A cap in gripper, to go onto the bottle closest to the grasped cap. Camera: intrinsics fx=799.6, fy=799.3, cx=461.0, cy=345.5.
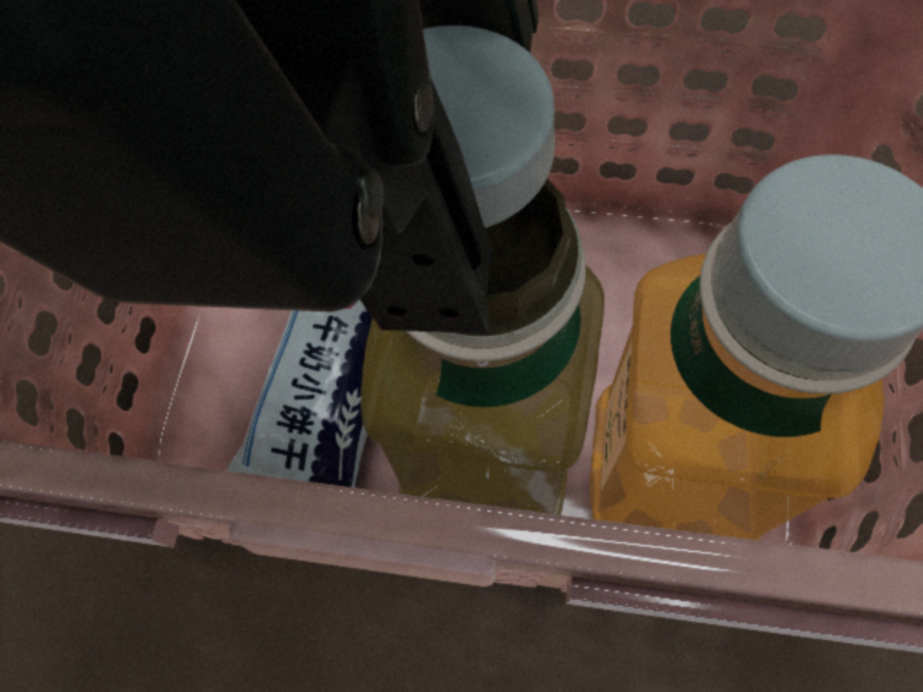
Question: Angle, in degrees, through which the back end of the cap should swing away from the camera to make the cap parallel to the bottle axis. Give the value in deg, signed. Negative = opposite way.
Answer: -1

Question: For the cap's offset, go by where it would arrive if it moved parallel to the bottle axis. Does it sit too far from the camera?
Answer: Yes.

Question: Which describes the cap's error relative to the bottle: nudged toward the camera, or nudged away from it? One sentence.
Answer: It's nudged away from the camera.

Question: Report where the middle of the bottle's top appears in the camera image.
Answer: [481, 223]

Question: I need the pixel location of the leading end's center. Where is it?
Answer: [451, 148]

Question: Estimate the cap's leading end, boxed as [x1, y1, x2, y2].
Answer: [350, 69, 554, 234]

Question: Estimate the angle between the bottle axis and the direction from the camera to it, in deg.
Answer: 32

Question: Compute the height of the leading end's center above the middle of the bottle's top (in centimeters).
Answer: 0.3

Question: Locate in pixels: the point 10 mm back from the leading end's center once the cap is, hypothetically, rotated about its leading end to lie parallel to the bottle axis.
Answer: [448, 113]

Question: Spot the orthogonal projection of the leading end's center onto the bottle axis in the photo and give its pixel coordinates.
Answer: [480, 214]

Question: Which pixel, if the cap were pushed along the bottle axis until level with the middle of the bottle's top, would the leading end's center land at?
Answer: [452, 158]

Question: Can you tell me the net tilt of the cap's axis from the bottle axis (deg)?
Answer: 1
